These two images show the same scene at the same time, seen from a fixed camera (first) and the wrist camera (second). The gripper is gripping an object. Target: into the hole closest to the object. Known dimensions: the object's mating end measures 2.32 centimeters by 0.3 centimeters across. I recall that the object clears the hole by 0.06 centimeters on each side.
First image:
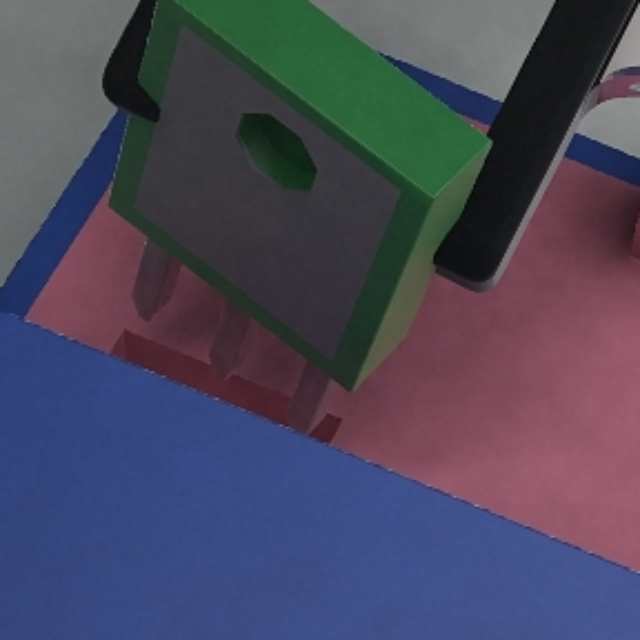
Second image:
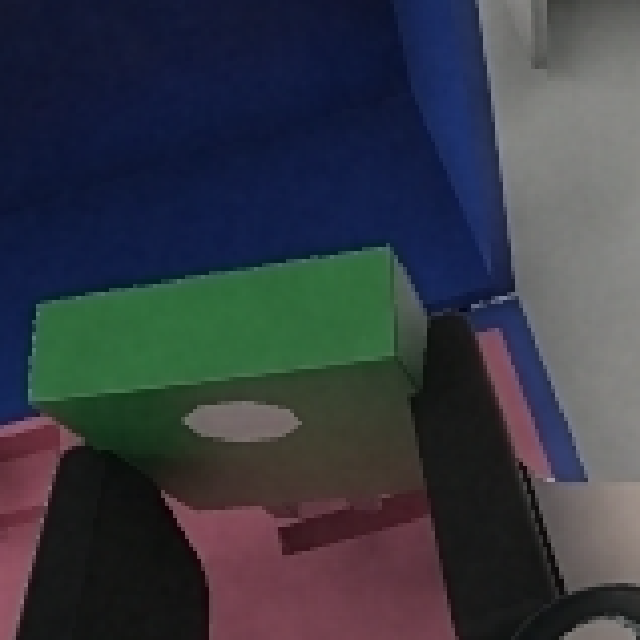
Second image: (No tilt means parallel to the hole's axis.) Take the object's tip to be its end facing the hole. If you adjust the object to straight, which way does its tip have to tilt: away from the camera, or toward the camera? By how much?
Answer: Toward the camera, 4.0 degrees

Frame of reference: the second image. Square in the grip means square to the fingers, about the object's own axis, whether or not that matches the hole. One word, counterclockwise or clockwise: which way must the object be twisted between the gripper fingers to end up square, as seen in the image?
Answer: counterclockwise

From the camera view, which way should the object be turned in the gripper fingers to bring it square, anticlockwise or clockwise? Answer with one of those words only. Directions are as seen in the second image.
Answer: anticlockwise

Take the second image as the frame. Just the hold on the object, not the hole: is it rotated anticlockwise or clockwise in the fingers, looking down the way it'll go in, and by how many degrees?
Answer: Clockwise, 12.5°

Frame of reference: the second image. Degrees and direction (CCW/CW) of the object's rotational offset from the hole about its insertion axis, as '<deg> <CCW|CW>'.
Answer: 13.2 CW

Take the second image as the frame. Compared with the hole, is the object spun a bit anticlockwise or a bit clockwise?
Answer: clockwise

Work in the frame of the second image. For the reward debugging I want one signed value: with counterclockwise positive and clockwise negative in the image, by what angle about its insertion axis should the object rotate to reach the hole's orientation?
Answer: 13.2°

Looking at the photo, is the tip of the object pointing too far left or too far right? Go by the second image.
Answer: It's pointing too far right.
